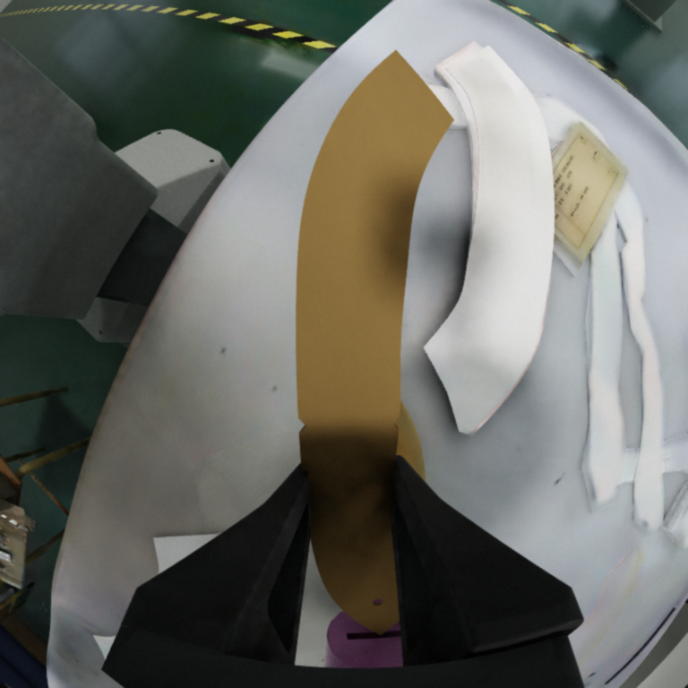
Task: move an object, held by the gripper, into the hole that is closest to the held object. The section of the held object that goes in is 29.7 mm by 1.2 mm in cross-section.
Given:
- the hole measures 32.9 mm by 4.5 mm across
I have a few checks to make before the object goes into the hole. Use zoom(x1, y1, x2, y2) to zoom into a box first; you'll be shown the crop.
zoom(270, 468, 490, 688)
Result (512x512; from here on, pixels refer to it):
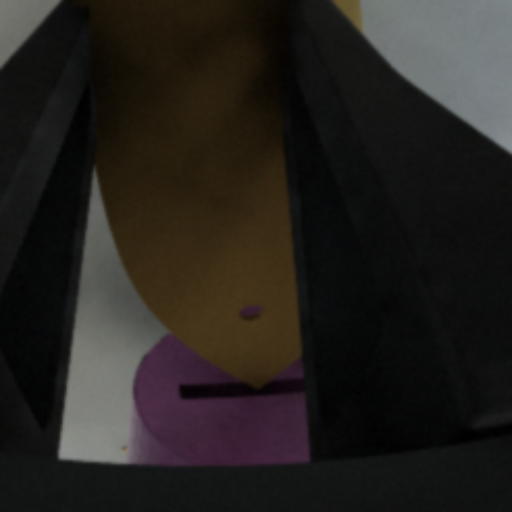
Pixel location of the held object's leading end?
(257, 387)
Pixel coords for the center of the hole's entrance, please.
(257, 388)
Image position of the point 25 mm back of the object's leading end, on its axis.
(265, 324)
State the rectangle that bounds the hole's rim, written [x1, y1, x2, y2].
[178, 375, 335, 399]
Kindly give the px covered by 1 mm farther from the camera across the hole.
3.2
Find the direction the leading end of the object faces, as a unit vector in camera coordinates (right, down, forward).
[0.00, 0.98, 0.18]
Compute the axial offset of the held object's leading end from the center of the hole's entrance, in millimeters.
3
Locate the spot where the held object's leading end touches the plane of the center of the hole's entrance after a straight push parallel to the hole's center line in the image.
(255, 397)
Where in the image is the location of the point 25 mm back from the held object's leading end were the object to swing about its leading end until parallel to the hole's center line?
(274, 308)
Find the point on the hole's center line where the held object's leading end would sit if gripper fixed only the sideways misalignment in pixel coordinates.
(259, 378)
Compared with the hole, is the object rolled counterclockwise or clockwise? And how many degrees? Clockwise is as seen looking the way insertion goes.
1° counterclockwise
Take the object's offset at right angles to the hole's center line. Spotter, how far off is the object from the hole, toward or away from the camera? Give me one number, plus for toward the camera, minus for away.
+3 mm
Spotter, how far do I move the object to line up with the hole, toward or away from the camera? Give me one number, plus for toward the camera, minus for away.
-3 mm
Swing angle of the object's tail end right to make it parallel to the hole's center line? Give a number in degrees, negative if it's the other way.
2
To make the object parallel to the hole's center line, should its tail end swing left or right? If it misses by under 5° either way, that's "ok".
ok
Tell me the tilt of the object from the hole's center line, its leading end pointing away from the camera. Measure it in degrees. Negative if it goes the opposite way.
11
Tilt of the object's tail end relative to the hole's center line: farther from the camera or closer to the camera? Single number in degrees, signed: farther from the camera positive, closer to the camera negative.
-11
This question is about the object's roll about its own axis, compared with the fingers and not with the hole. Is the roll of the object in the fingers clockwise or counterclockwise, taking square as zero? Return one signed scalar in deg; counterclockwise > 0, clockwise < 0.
7
